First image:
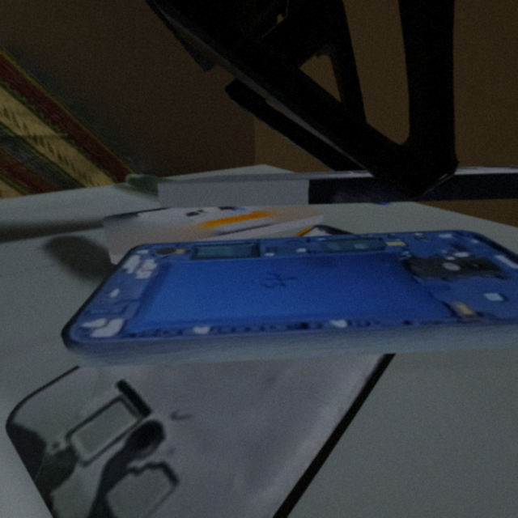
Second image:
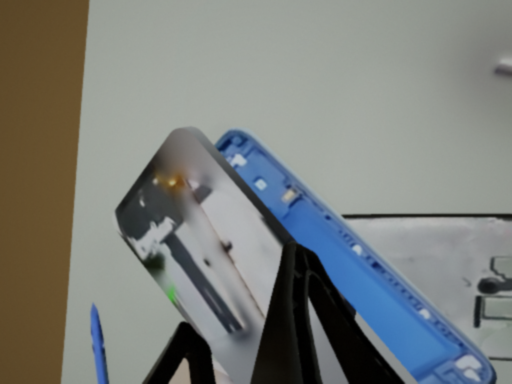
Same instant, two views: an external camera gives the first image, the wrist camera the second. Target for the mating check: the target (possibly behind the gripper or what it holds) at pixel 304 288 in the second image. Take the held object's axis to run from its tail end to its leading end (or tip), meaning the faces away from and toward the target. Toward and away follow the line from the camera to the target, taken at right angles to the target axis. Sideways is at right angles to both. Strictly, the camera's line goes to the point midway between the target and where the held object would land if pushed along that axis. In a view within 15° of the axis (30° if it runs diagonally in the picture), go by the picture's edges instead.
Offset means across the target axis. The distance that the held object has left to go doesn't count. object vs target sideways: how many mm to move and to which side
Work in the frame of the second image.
20.4 mm, right
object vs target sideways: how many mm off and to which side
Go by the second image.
20.4 mm, left
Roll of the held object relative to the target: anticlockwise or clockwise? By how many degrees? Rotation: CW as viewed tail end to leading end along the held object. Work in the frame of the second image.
Clockwise, 6°
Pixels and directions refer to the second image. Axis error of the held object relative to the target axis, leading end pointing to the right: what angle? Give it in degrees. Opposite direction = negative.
2
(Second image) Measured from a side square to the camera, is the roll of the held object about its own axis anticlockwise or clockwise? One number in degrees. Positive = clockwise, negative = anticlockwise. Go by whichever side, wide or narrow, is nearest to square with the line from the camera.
13
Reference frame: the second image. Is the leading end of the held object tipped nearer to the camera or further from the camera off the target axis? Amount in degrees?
Nearer, 9°
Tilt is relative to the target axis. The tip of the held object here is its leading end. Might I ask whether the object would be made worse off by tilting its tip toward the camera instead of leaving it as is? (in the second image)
Yes
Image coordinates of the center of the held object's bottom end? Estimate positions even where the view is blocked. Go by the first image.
(372, 190)
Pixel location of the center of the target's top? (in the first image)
(323, 270)
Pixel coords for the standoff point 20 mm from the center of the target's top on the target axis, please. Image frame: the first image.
(327, 223)
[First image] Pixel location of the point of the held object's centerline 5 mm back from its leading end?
(373, 177)
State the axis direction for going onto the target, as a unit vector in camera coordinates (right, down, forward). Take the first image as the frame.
[0.02, 0.90, 0.43]
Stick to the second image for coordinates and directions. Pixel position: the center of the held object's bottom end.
(249, 296)
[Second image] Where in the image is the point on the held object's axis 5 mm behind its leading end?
(244, 302)
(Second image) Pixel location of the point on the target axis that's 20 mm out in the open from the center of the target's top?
(296, 306)
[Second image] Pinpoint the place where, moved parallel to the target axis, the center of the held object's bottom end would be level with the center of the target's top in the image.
(268, 270)
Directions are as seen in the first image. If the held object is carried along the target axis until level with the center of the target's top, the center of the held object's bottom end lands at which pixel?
(363, 259)
